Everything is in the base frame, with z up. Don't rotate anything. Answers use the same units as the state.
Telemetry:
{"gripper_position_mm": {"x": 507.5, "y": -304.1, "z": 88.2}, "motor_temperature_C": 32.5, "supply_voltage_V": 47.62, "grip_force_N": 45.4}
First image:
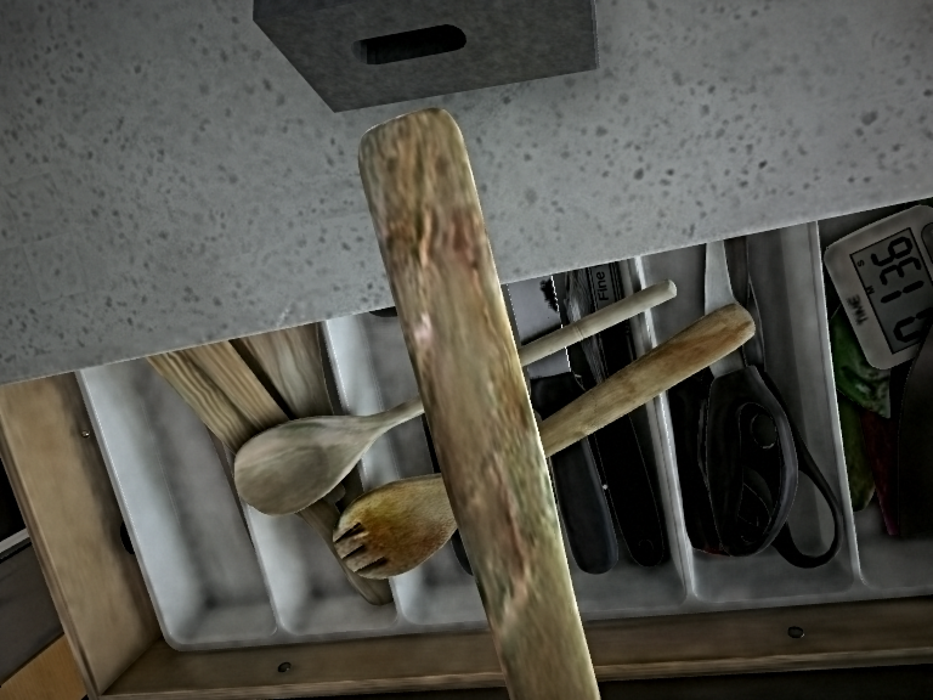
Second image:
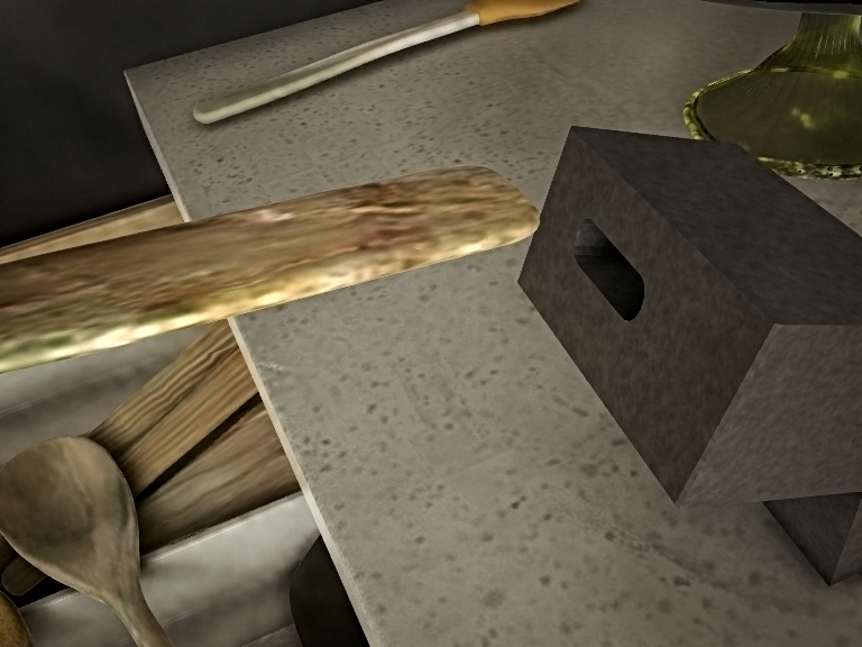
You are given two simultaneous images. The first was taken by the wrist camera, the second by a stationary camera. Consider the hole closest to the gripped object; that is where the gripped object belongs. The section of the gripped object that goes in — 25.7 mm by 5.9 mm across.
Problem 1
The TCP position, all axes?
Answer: {"x": 507.5, "y": -304.1, "z": 88.2}

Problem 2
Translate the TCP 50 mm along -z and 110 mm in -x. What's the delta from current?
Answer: {"x": -110.0, "y": 0.0, "z": -50.0}
